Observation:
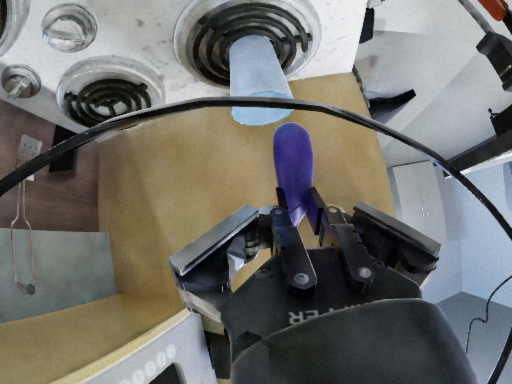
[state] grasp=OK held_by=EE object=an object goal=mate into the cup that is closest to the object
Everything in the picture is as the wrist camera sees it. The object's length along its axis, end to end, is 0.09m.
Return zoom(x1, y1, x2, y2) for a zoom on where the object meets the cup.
zoom(170, 70, 390, 290)
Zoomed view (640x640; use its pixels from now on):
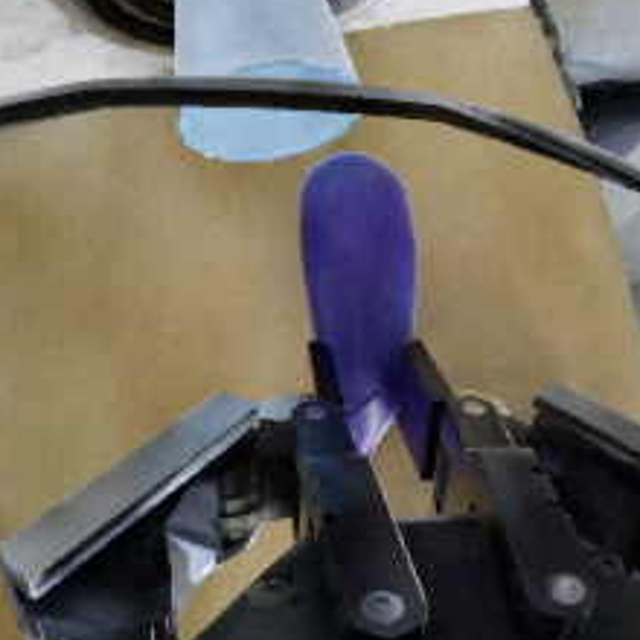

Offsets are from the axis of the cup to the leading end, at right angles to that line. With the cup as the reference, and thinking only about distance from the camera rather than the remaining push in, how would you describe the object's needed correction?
Closer to the camera

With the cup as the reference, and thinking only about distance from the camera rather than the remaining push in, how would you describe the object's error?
Further from the camera than the target

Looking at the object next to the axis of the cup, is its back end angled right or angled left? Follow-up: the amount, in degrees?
6° left

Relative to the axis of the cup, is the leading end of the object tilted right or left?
Right

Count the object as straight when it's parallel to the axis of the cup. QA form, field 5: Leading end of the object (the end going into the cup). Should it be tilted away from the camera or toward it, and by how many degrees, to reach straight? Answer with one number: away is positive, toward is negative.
10°
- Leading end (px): (346, 153)
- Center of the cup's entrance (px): (271, 117)
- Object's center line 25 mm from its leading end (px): (355, 241)
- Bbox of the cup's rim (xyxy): [181, 65, 361, 160]
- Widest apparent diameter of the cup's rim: 182 px
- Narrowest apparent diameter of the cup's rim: 91 px
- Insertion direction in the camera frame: [-0.15, -0.97, 0.18]
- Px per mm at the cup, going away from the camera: 2.0
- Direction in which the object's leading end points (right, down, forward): [-0.07, -1.00, -0.02]
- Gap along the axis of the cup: 5 mm
